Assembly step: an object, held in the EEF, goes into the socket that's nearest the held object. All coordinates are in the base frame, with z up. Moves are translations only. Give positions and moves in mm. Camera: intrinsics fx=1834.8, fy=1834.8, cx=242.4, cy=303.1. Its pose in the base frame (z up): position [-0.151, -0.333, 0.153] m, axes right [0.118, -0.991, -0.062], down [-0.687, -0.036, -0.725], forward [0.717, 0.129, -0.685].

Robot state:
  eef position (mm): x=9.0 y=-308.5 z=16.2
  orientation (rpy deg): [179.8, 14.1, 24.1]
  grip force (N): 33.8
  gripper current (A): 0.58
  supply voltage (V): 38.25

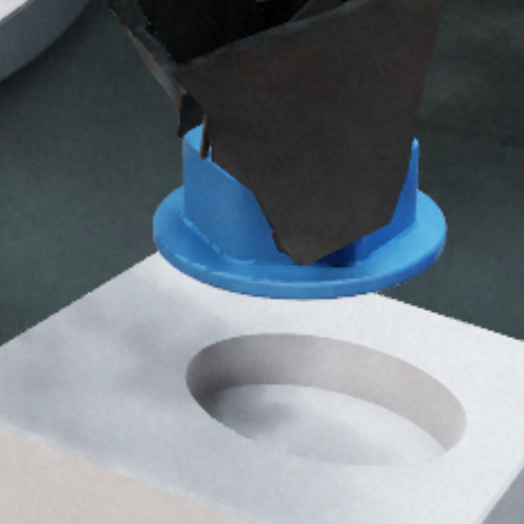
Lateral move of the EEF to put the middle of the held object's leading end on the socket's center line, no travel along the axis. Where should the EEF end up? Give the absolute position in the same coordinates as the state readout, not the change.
x=12.5 y=-315.2 z=13.5
